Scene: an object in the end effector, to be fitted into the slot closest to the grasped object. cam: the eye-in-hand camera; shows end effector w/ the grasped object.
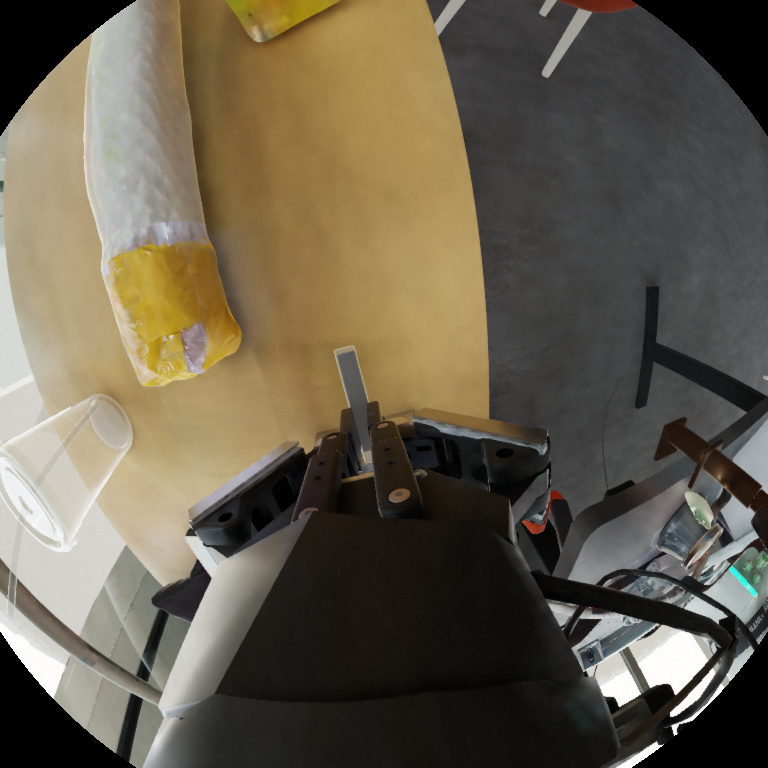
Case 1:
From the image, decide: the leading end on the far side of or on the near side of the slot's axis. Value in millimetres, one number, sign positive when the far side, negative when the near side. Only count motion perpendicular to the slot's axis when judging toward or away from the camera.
+0.5
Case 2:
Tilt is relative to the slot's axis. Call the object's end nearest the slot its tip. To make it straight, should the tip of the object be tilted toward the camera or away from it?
The tip should be tilted 13° away from the camera.
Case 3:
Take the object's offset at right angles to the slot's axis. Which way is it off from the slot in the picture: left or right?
Right
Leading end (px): (374, 460)
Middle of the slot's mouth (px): (370, 467)
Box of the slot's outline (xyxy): [358, 461, 382, 474]
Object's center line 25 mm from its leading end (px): (363, 422)
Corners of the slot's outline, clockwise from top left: (358, 466), (381, 461), (382, 468), (358, 474)
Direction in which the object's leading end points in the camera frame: [0.24, 0.96, 0.17]
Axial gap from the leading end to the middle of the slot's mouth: 3.6 mm
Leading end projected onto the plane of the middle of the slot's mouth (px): (376, 465)
